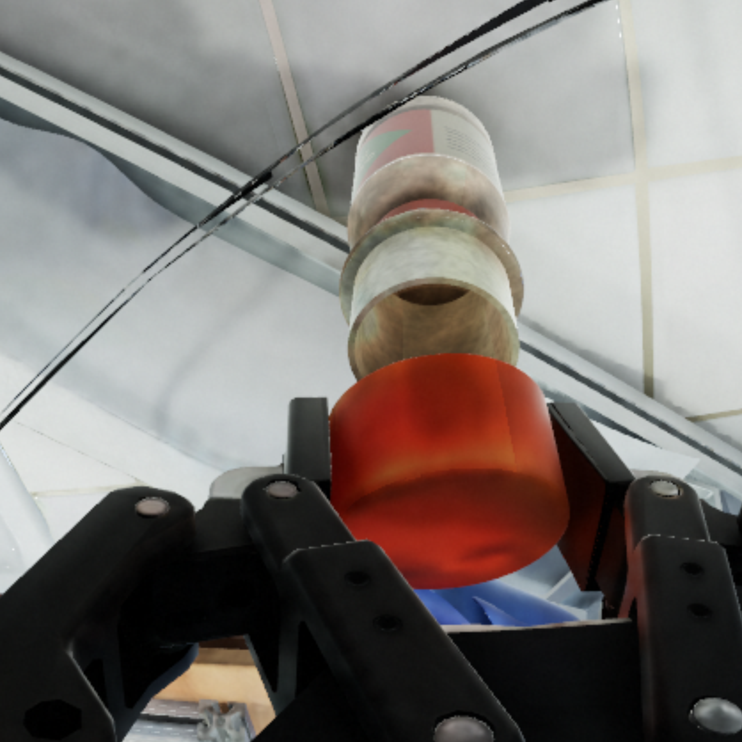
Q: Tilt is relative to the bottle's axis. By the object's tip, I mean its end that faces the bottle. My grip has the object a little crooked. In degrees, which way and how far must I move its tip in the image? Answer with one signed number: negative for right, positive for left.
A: -5°
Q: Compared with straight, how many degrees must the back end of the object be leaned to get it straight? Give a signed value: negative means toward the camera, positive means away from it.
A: -13°
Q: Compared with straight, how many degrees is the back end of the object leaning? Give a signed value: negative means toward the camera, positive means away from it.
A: +13°
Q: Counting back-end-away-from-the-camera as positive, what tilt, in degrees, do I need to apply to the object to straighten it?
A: -13 degrees
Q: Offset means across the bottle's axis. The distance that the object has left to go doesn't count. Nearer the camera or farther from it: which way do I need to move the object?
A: Farther from it.
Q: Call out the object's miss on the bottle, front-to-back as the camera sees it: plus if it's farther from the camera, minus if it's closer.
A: -2 mm
